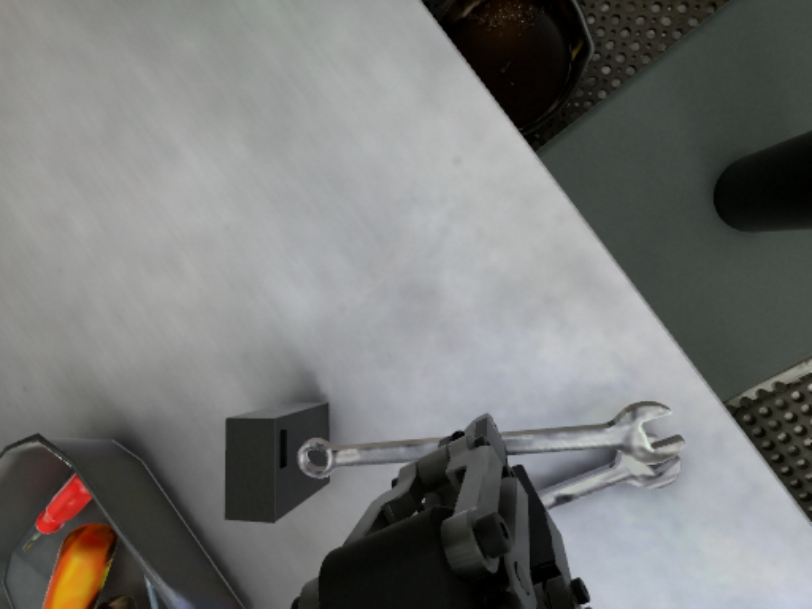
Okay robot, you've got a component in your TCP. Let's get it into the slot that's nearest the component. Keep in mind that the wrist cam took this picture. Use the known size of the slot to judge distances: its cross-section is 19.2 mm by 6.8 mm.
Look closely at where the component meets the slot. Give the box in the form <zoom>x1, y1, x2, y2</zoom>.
<zoom>240, 350, 440, 550</zoom>
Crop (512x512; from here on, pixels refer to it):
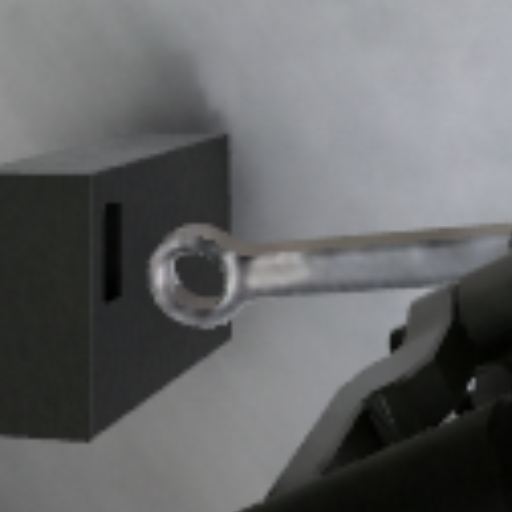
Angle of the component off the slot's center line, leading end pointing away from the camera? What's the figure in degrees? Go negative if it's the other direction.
0
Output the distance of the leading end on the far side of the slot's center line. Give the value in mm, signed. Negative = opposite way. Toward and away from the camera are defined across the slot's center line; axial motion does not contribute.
-9
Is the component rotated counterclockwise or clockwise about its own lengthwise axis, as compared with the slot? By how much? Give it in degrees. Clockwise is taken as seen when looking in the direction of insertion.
18° counterclockwise
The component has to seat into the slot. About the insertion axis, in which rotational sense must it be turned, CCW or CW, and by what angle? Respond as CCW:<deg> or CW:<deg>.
CW:18
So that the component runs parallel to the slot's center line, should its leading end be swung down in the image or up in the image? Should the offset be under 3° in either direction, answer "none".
Up
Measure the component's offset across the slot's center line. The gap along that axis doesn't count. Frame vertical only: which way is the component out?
Toward the bottom
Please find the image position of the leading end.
(153, 278)
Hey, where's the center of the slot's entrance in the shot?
(112, 251)
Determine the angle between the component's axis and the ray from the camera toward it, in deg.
63
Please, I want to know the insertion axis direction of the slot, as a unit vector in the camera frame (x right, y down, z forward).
[-0.97, 0.06, 0.24]
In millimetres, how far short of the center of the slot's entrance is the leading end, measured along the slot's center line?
15 mm
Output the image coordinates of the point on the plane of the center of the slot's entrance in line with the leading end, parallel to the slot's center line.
(84, 276)
